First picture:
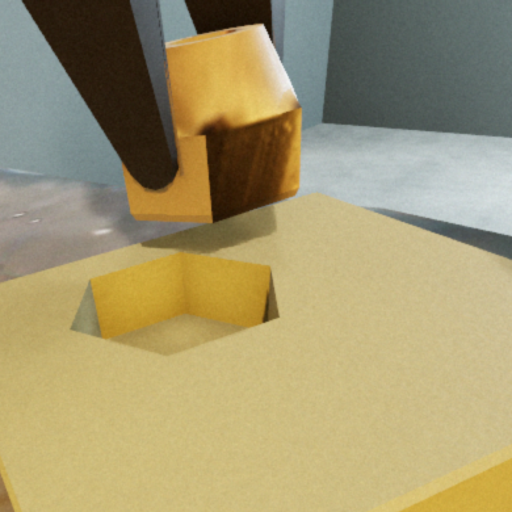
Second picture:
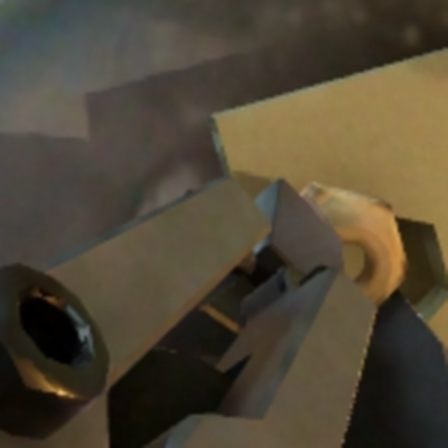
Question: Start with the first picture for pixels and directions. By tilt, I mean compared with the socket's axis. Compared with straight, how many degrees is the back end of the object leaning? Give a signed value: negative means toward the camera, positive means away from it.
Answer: +2°
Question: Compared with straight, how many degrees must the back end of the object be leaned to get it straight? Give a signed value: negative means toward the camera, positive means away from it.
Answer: -2°
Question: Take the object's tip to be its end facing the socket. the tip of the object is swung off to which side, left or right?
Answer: right
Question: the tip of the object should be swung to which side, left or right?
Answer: left
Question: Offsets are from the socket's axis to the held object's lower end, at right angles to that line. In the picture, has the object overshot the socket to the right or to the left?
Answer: It has overshot to the right.
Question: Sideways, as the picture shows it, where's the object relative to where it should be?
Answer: Too far right
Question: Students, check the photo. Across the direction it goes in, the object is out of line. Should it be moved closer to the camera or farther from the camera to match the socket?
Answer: Closer
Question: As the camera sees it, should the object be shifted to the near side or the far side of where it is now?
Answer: the near side
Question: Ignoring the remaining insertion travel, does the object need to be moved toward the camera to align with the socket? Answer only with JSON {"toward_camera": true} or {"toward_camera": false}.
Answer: {"toward_camera": true}
